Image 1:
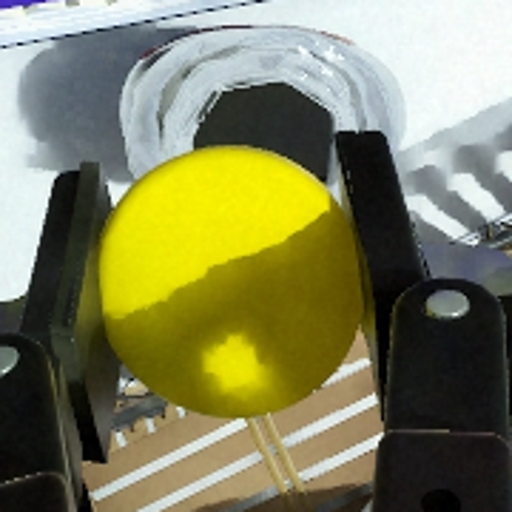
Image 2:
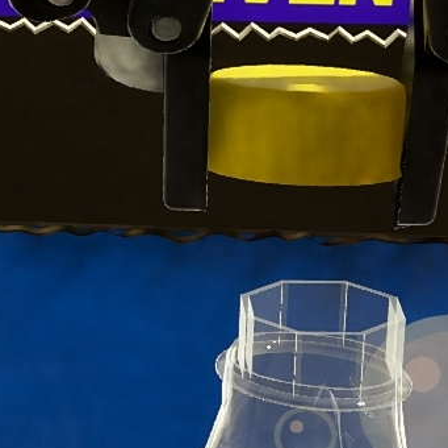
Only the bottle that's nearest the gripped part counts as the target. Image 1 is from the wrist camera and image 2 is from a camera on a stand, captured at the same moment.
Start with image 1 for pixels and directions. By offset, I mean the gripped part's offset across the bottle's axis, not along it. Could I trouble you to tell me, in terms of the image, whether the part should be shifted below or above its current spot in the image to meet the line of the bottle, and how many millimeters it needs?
Above, 12.6 mm
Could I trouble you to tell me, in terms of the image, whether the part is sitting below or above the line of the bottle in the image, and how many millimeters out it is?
Below, 12.6 mm
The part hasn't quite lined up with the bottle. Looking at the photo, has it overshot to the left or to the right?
It has overshot to the left.
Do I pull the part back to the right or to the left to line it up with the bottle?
right
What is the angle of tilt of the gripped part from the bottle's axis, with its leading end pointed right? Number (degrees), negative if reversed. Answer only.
1.2
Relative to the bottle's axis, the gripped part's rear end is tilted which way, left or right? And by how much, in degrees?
left, 1.2 degrees
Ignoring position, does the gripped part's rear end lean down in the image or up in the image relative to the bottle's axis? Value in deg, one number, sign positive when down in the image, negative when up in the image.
-6.4
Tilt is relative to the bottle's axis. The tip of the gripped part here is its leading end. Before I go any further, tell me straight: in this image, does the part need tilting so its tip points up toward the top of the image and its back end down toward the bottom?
Yes
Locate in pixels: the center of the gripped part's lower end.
(234, 271)
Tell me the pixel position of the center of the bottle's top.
(266, 161)
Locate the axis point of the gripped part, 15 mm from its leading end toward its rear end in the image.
(227, 281)
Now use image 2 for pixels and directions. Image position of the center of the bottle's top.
(322, 306)
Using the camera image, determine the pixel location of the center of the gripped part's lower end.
(301, 169)
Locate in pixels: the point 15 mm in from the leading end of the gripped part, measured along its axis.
(305, 82)
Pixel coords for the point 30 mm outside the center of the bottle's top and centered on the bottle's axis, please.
(332, 144)
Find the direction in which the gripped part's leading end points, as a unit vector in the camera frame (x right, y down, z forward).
[-0.03, 0.97, 0.25]
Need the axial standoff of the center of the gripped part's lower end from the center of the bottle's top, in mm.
29.0 mm
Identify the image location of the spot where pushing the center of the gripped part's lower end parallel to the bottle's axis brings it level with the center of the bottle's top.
(291, 328)
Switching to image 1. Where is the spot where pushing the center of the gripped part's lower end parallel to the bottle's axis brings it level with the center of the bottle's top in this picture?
(240, 237)
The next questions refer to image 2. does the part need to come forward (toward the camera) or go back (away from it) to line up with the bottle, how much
back, 12.2 mm
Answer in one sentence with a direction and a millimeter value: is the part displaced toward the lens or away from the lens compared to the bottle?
It is displaced 12.2 mm toward the lens.
